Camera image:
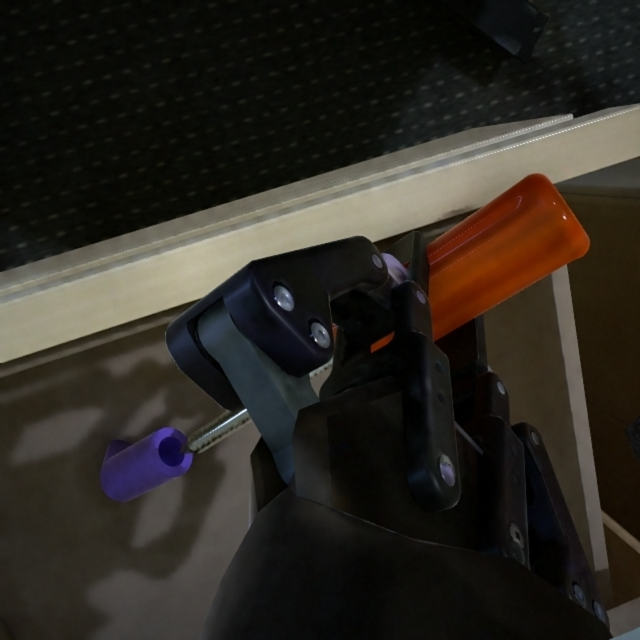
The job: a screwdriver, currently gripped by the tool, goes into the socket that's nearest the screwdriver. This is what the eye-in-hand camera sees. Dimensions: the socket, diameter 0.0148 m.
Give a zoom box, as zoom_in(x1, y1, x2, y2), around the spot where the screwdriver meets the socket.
zoom_in(120, 400, 240, 520)
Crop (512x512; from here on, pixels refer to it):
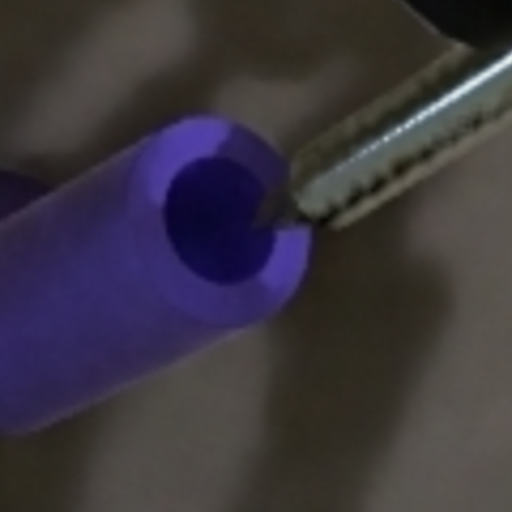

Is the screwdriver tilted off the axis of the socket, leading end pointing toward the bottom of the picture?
yes

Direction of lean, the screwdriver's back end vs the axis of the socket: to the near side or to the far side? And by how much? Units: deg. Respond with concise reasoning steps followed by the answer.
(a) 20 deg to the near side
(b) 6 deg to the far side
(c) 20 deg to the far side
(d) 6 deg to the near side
If it were straight, the screwdriver would be seen about 39° from end-on
It's seen about 45° from end-on
Its back end leans 45 - 39 = 6° to the far side, so its leading end points to the near side
Final answer: b

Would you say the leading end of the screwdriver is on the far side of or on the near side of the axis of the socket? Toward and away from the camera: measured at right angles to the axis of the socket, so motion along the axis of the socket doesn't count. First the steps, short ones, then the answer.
Leading end at (256,229), socket at (221,219)
Gap along the axis ≈ 10.2 mm
Pushed straight in, it lands at (202,258)
Its miss has a component of 34.0 px to the near side
Scale that way ≈ 7.51 px/mm
Offset = 34.0 / 7.51 = 4.5 mm
Final answer: near side
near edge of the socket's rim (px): (171,245)
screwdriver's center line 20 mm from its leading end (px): (377,153)
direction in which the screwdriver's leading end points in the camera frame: [-0.74, 0.51, 0.44]
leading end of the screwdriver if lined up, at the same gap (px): (275,191)
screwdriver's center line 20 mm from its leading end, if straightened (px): (370,170)
